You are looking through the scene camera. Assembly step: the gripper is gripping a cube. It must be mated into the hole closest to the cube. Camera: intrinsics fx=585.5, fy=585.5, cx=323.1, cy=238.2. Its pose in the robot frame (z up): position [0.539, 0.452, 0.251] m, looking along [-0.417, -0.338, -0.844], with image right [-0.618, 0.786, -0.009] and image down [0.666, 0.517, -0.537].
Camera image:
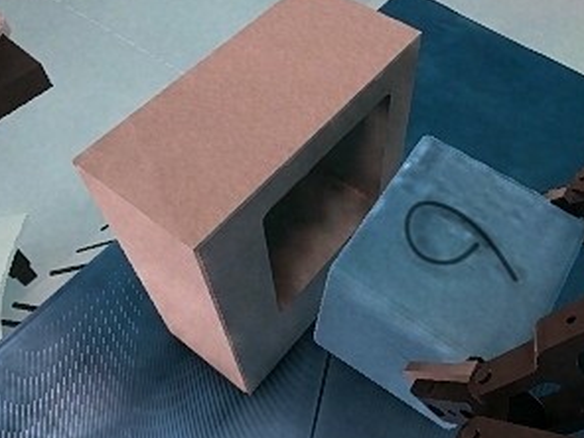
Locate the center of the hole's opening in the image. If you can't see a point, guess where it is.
[331, 210]
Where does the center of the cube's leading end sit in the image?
[364, 242]
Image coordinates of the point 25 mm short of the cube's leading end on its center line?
[419, 275]
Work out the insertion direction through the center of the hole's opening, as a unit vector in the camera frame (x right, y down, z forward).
[-0.79, -0.52, 0.34]
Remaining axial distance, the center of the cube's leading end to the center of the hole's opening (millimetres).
17.8 mm
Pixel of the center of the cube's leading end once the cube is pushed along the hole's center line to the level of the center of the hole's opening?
[329, 219]
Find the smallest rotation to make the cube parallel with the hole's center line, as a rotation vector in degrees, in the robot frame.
[7, 0, -6]
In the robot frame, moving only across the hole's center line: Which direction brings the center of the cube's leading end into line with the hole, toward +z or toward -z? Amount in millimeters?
4.7 mm +z
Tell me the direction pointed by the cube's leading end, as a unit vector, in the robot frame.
[0.11, -0.99, 0.13]
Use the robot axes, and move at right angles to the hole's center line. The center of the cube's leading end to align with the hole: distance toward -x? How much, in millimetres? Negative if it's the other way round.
1.7
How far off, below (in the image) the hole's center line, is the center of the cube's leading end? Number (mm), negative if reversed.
3.7
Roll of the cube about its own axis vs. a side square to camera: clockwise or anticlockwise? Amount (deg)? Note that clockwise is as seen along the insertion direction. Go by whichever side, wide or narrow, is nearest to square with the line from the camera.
28° clockwise
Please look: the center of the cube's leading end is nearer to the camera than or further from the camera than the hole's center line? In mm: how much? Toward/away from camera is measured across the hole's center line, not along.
Unclear from this view: probably between 4.0 mm nearer and 6.0 mm further. A closer look or another angle would help.
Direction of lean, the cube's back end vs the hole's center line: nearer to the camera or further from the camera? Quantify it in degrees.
9° further
